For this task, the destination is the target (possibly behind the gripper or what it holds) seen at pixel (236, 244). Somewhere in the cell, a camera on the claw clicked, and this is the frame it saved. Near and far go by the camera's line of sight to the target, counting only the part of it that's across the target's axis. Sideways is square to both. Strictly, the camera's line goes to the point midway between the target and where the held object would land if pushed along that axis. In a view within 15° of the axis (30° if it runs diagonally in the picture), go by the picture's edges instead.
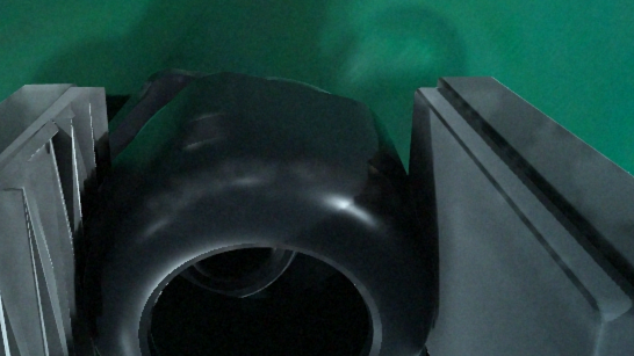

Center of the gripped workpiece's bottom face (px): [256, 203]
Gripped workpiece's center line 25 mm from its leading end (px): [259, 331]
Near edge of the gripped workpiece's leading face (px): [192, 87]
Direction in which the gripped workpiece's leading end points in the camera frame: [0.01, -0.47, 0.88]
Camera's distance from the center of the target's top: 10.2 cm
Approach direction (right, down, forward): [-0.26, -0.36, 0.90]
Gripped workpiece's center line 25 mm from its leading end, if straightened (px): [324, 305]
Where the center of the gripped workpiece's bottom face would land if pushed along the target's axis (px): [239, 177]
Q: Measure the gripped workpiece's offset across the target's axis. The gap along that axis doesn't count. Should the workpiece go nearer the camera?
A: No
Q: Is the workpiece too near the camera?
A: Yes
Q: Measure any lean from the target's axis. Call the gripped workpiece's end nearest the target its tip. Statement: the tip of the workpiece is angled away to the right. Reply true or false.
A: true
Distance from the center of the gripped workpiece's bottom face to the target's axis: 0.0116 m
